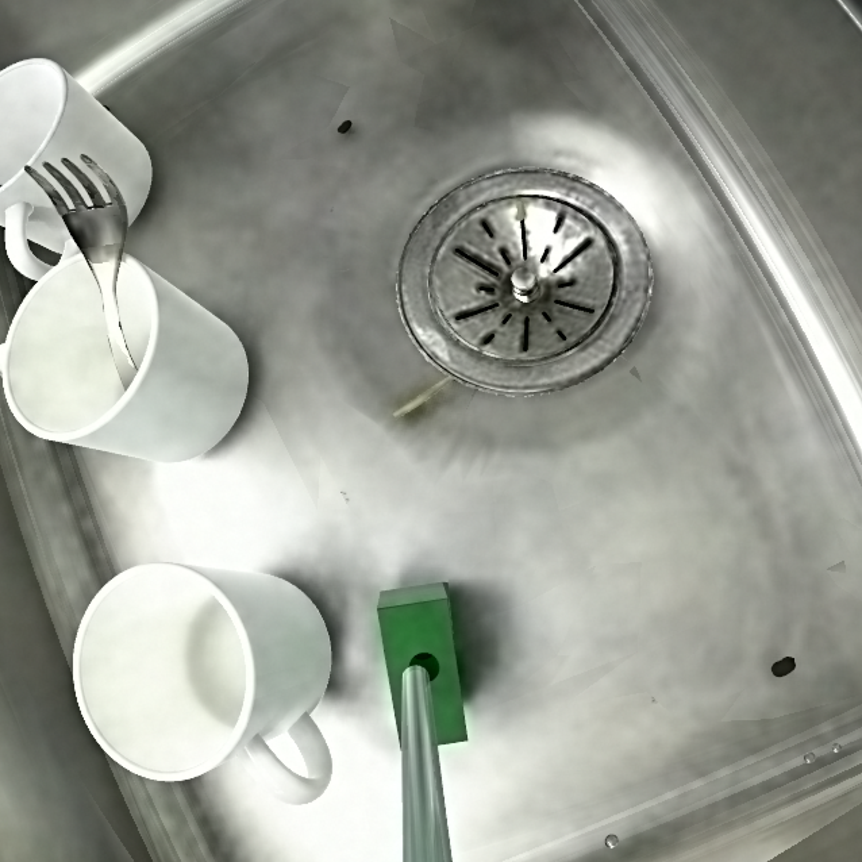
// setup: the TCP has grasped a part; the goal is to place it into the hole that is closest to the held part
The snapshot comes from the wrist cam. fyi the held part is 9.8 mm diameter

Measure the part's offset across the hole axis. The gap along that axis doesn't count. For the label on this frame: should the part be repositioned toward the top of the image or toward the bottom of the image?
Top
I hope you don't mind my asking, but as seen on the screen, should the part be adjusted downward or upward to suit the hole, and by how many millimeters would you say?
Upward, 3.0 mm
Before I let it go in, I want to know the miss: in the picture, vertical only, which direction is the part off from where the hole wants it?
Down
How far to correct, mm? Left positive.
-3.2 mm
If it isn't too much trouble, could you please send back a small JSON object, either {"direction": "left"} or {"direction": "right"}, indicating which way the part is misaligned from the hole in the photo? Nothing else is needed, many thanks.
{"direction": "left"}
